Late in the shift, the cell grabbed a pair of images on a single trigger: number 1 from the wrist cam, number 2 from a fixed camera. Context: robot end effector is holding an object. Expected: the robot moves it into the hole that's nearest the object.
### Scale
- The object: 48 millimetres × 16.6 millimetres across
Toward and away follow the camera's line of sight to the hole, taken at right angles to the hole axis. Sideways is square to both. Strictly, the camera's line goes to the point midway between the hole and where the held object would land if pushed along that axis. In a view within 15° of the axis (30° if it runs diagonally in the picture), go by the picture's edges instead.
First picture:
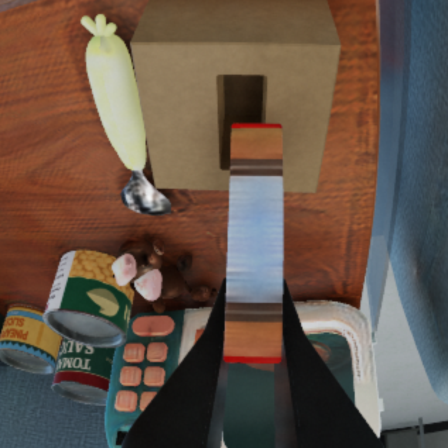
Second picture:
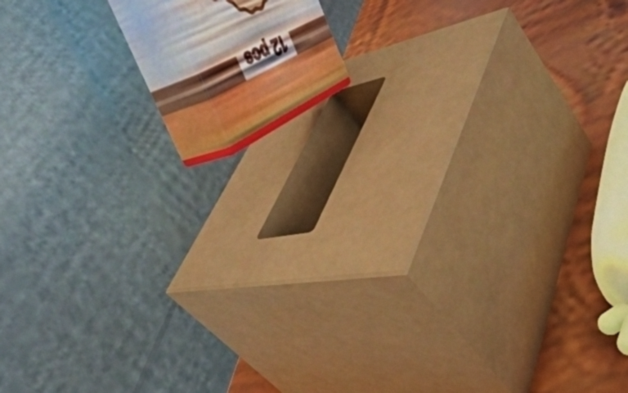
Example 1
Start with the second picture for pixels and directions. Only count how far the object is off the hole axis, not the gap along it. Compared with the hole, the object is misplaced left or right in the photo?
Left
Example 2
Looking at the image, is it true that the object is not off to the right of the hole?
Yes
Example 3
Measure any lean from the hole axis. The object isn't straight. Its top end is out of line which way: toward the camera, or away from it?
away
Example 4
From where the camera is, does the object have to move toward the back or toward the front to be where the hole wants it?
front
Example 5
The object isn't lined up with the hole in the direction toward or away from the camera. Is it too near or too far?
Too far
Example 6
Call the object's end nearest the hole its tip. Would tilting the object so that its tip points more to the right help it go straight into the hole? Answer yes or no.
yes
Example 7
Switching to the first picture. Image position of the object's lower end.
(256, 149)
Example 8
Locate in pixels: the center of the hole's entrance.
(241, 127)
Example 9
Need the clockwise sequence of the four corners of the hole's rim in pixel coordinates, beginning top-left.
(216, 74), (267, 75), (262, 171), (219, 169)
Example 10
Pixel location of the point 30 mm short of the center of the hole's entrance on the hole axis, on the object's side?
(239, 183)
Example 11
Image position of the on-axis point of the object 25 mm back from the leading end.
(255, 214)
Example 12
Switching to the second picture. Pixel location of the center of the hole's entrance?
(323, 154)
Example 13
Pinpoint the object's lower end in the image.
(273, 123)
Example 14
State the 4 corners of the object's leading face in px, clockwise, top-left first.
(183, 169), (306, 97), (353, 82), (232, 156)
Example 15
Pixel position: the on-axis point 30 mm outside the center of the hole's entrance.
(245, 65)
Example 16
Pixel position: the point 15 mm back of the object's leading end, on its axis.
(248, 64)
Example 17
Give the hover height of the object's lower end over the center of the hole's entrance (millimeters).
12.9 mm
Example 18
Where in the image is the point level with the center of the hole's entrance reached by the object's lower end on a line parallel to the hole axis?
(305, 159)
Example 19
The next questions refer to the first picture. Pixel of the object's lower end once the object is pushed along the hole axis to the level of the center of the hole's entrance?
(256, 126)
